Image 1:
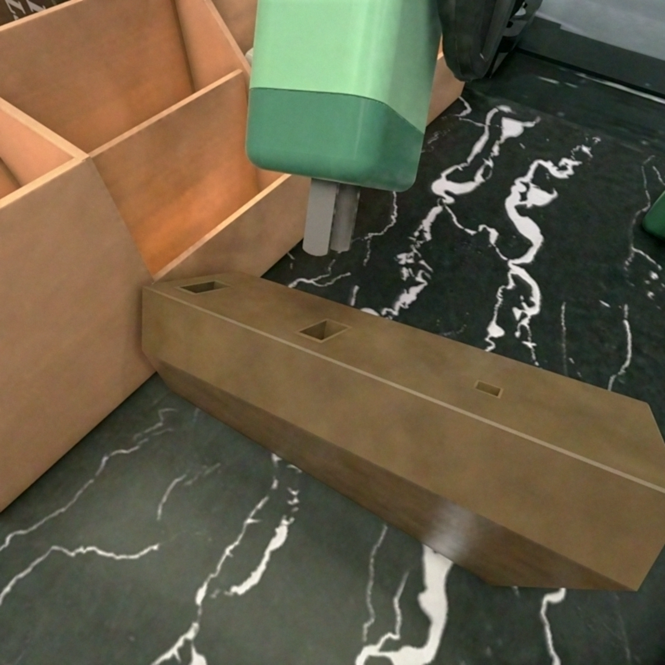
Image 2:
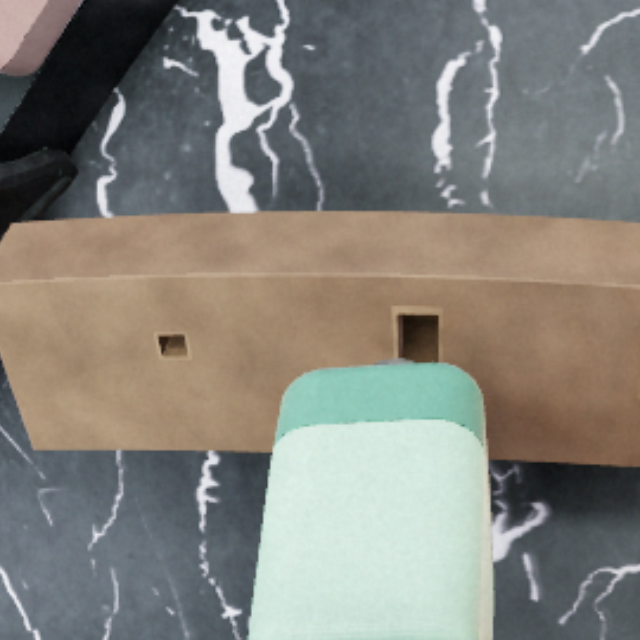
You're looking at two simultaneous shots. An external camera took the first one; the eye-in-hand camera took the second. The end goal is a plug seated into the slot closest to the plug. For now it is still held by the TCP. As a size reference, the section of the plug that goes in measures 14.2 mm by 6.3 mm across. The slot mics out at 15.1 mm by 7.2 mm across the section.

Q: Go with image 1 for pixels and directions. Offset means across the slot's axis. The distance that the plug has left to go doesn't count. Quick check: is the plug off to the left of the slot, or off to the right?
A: It's off to the left.
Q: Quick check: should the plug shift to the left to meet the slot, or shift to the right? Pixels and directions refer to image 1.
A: It should shift to the right.
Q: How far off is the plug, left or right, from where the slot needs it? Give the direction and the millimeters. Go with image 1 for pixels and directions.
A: 2.5 mm left
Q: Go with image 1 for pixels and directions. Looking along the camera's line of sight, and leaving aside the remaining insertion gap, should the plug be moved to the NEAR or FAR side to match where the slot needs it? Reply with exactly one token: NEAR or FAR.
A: FAR
